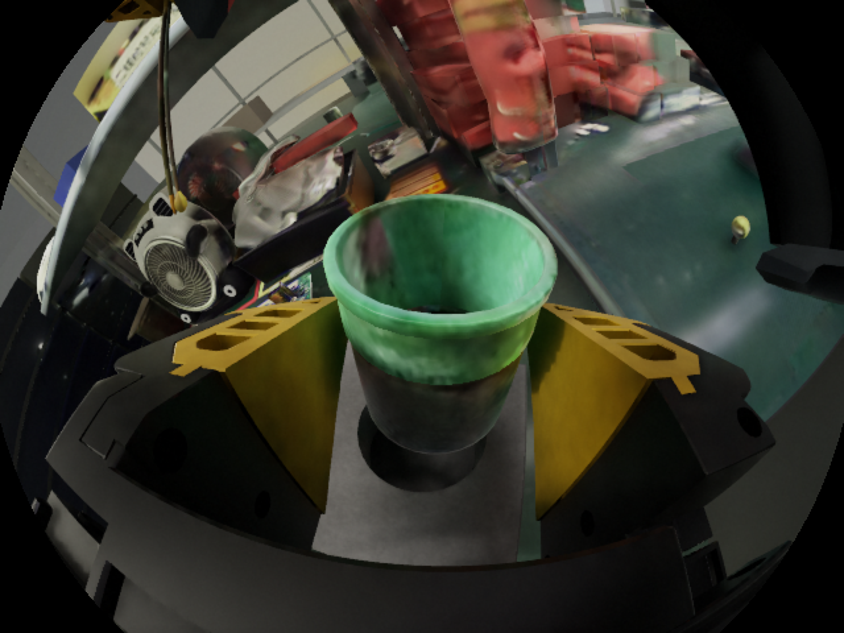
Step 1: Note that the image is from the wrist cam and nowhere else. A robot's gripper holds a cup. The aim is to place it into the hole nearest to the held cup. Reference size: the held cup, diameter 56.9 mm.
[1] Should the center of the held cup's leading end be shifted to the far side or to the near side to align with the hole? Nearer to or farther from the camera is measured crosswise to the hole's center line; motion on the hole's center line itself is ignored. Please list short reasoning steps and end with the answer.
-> Leading end at (434,389), hole at (422,429)
Gap along the axis ≈ 19.0 mm
Pushed straight in, it lands at (433,409)
Its miss has a component of 19.8 px to the far side
Scale that way ≈ 1.96 px/mm
Offset = 19.8 / 1.96 = 10.1 mm
Answer: near side
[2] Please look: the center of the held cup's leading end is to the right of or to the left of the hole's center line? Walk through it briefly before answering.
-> Leading end at (434,389), hole at (422,429)
Gap along the axis ≈ 19.0 mm
Pushed straight in, it lands at (433,409)
Its miss has a component of 10.8 px right
Scale that way ≈ 2.18 px/mm
Offset = 10.8 / 2.18 = 5.0 mm
Answer: right
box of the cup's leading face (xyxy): [366, 337, 502, 455]
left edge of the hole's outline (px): (357,425)
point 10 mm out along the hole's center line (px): (422,420)
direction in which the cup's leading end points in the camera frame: [0.01, 0.69, 0.72]
